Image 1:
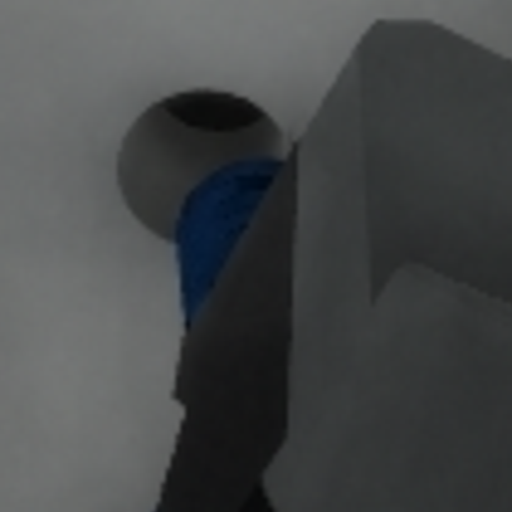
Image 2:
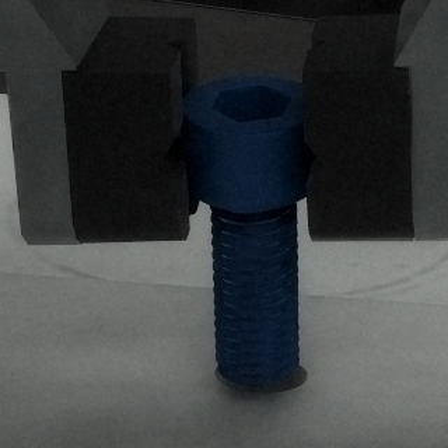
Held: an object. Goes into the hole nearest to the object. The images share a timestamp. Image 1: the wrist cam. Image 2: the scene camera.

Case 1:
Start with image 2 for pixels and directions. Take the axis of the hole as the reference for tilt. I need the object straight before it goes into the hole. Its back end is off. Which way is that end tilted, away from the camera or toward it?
Toward the camera.

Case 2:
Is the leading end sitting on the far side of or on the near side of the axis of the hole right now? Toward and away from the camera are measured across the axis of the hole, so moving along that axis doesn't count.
near side

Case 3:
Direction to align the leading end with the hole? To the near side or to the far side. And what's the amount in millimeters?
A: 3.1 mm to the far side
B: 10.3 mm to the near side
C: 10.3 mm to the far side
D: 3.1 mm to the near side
A

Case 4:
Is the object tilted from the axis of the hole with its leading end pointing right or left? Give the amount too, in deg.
right, 4.1 degrees

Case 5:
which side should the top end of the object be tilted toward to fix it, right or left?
right
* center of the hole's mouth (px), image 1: [204, 171]
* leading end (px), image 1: [255, 221]
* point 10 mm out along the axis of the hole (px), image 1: [191, 273]
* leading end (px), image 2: [257, 363]
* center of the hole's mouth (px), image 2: [261, 372]
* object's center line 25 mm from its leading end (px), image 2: [250, 135]
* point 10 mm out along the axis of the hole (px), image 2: [266, 279]
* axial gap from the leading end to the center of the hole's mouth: 2.4 mm
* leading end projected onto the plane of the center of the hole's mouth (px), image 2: [256, 385]
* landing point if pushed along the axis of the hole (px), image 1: [256, 198]
